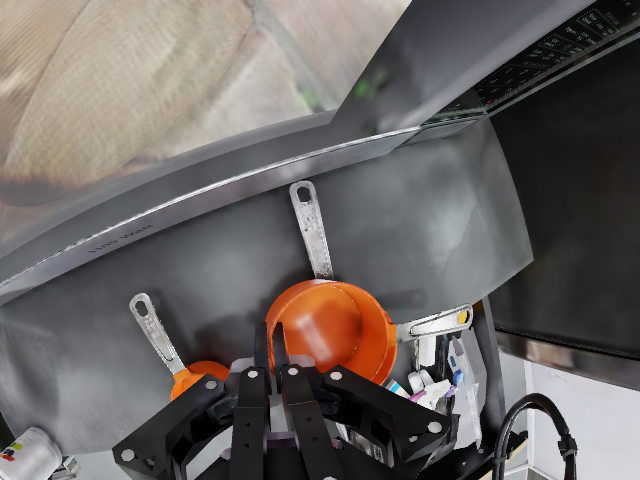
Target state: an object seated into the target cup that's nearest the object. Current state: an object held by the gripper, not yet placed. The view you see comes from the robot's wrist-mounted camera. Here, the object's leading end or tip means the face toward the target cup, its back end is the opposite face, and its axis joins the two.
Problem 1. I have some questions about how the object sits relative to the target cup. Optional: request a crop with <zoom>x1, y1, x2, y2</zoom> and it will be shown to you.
<zoom>250, 140, 590, 480</zoom>
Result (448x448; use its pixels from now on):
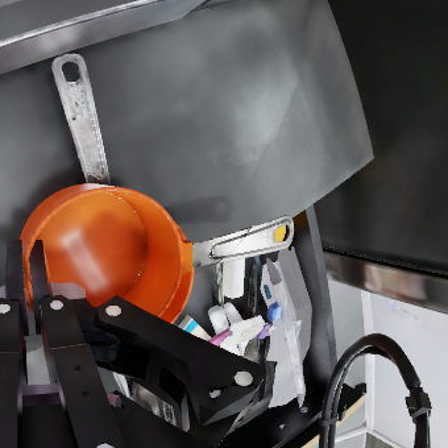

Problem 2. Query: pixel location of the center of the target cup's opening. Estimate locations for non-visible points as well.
(122, 281)

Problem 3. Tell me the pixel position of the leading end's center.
(87, 251)

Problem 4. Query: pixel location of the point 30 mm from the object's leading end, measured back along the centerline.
(105, 268)

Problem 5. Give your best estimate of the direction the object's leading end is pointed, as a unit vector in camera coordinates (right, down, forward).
[-0.28, 0.04, 0.96]

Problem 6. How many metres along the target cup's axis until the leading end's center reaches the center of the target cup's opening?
0.005 m

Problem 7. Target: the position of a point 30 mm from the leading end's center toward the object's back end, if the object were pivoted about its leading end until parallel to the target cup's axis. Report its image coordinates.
(101, 267)

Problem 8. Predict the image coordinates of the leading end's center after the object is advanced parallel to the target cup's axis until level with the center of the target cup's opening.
(85, 249)

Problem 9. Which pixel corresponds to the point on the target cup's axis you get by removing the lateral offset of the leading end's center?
(124, 284)

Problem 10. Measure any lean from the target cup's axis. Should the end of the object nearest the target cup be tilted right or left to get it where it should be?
right

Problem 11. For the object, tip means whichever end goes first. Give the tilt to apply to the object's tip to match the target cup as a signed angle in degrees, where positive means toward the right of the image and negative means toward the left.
+3°

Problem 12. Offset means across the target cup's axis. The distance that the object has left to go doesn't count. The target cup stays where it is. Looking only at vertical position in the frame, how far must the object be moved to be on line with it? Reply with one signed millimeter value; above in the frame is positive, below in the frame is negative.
-20 mm

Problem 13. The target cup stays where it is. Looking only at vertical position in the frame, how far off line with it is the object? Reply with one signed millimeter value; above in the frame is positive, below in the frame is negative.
+20 mm
